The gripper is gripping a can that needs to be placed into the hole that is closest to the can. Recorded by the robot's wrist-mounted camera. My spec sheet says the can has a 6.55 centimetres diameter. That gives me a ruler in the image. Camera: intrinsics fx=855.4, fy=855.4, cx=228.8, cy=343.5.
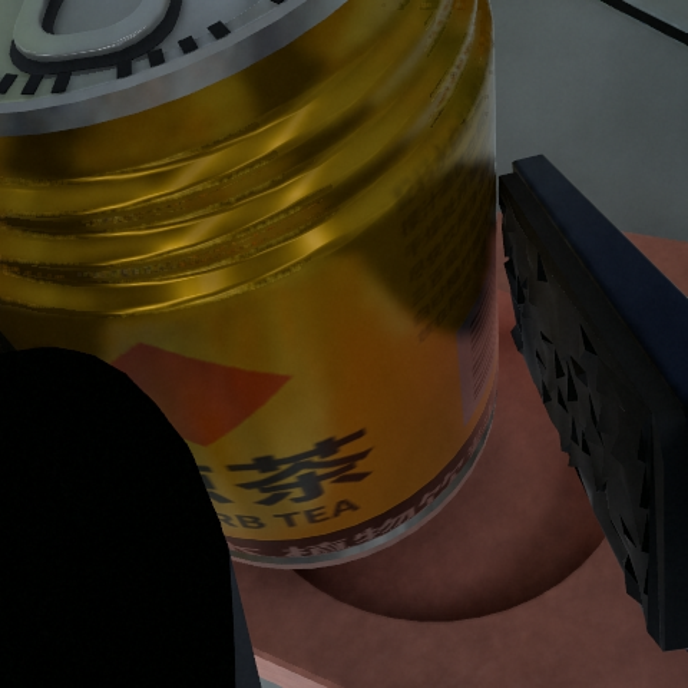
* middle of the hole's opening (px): (423, 430)
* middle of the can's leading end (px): (301, 386)
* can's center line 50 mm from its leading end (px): (226, 191)
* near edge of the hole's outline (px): (479, 617)
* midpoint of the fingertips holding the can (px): (257, 319)
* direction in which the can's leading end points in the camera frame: [0.26, 0.54, 0.80]
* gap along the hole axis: 13.5 mm
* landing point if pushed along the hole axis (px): (314, 425)
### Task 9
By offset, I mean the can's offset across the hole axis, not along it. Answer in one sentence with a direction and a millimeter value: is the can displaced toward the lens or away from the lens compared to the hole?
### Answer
It is displaced 6.3 mm away from the lens.
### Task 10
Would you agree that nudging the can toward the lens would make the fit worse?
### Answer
No
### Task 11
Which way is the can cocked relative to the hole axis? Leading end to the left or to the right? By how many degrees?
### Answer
right, 1 deg
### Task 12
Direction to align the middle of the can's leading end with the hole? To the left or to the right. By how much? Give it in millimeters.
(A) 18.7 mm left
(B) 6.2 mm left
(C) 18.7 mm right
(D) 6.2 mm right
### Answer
C
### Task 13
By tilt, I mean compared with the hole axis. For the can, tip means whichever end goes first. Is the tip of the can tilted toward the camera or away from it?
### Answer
away
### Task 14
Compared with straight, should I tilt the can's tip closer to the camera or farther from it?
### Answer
Closer to the camera.
